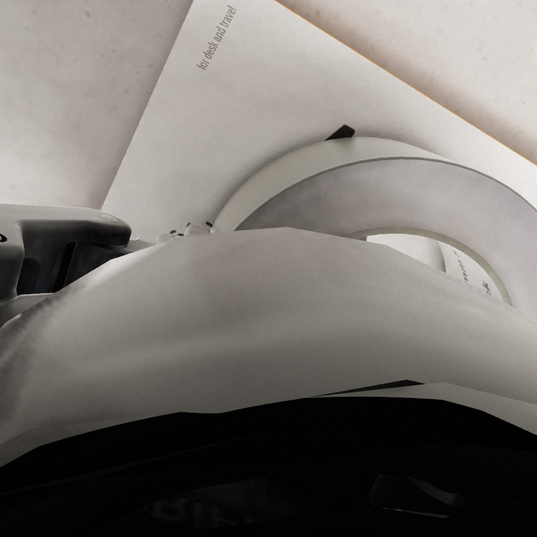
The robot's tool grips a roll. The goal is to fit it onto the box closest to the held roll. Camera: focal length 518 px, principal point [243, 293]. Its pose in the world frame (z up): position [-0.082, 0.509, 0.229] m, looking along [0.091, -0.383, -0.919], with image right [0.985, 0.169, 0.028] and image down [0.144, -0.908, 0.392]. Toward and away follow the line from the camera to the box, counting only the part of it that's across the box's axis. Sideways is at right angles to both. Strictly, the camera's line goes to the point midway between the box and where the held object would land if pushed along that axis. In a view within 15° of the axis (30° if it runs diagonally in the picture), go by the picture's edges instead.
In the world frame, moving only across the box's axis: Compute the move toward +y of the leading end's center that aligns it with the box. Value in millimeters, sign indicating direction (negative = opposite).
10.6
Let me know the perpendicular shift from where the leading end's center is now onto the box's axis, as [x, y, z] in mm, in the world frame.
[2.7, 10.6, 0.0]
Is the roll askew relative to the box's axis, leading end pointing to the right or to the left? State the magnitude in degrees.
right, 0.5°
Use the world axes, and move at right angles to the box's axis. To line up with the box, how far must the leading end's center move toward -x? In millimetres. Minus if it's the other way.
-2.7
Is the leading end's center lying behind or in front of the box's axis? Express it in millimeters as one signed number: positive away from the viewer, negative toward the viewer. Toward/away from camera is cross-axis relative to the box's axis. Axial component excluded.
6.0
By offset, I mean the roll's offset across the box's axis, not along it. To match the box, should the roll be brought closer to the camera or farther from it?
Closer
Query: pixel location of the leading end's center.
[347, 293]
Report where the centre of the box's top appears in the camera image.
[359, 266]
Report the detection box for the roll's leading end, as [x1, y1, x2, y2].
[196, 136, 499, 418]
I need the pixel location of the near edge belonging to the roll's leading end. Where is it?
[268, 164]
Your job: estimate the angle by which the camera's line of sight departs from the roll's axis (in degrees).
25.4°
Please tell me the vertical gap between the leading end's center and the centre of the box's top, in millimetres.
3.1 mm
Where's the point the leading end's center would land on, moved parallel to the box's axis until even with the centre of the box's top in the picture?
[345, 290]
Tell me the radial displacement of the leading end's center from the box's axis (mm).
11.0 mm
